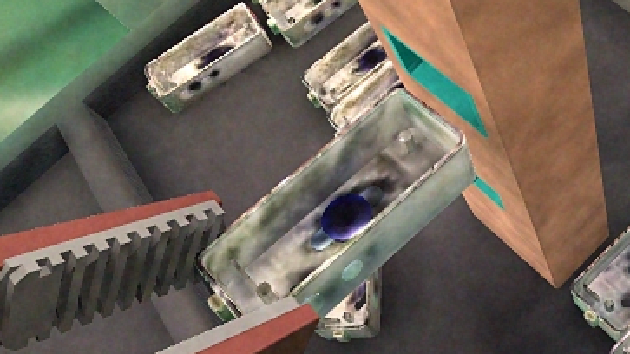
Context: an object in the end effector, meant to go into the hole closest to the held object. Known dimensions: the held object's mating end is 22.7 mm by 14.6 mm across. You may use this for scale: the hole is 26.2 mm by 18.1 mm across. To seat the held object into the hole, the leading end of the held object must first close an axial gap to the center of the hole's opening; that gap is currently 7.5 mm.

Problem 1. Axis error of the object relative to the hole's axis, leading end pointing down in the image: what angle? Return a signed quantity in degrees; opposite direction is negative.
3
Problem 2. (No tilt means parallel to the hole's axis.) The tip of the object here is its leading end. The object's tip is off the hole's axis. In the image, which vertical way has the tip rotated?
Down
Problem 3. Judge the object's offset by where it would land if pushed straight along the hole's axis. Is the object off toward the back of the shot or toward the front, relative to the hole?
Toward the front
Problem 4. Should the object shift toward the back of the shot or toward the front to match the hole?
Toward the back
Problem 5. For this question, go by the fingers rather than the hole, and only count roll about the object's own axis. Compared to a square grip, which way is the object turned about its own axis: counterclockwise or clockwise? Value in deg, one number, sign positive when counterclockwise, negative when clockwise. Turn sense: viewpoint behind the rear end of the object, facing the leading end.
9
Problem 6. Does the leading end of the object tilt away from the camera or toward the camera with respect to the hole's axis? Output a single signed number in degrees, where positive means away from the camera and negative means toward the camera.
7
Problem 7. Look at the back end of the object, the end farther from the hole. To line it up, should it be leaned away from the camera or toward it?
Away
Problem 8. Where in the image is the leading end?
(443, 126)
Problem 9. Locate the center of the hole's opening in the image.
(434, 82)
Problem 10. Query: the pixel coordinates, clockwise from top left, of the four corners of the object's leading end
(406, 83), (470, 130), (481, 169), (420, 122)
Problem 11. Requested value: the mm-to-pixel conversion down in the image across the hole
4.4
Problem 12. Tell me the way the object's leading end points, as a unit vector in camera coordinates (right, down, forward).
[0.74, -0.63, 0.24]
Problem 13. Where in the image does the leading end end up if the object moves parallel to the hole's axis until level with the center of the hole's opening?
(468, 102)
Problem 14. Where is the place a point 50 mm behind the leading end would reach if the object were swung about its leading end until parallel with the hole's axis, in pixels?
(272, 293)
